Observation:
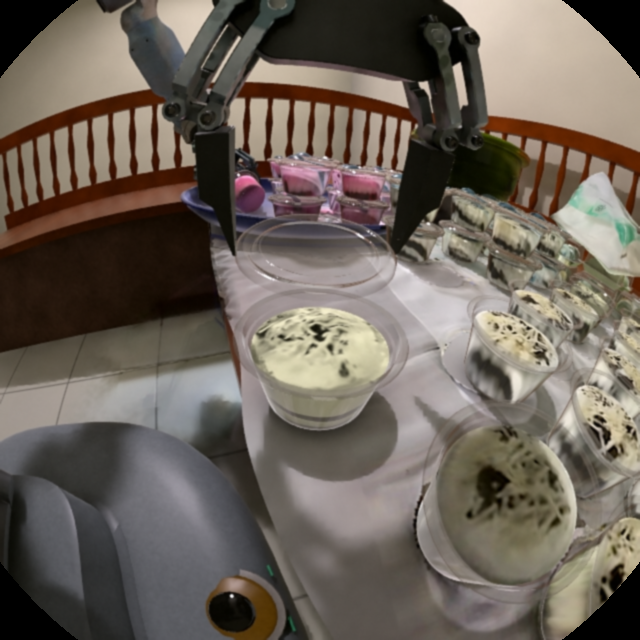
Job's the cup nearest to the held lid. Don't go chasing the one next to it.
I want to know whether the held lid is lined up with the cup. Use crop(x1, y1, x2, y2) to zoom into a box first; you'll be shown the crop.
crop(140, 190, 460, 510)
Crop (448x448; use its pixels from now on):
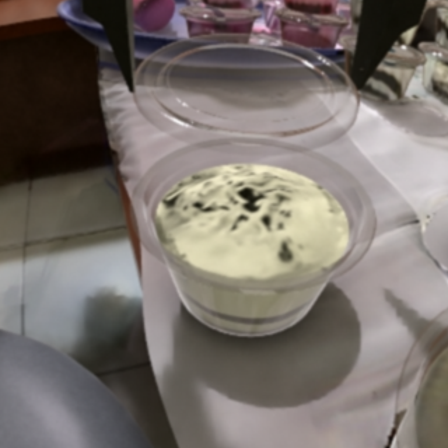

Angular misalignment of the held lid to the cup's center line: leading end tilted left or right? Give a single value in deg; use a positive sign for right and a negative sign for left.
-2.1

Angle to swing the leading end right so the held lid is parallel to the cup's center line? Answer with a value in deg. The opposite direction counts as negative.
2.1

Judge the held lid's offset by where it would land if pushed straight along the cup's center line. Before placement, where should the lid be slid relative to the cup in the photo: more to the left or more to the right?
It should be slid more to the right.

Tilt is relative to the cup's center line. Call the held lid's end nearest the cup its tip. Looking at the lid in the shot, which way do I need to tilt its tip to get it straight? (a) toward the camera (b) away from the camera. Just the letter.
a

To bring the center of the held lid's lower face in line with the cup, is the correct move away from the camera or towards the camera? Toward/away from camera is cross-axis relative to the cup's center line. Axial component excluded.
towards

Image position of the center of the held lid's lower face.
[247, 84]

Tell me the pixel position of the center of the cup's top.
[255, 195]

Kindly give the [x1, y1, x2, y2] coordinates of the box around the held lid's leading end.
[132, 41, 357, 155]

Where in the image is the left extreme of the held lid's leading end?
[137, 75]

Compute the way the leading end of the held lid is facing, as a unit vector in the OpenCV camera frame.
[-0.10, 0.73, 0.68]

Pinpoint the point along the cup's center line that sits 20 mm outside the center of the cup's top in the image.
[259, 140]

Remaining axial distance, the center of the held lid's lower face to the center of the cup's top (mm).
26 mm

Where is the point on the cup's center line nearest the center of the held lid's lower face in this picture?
[261, 123]

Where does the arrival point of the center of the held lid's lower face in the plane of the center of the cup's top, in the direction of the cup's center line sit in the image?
[242, 146]
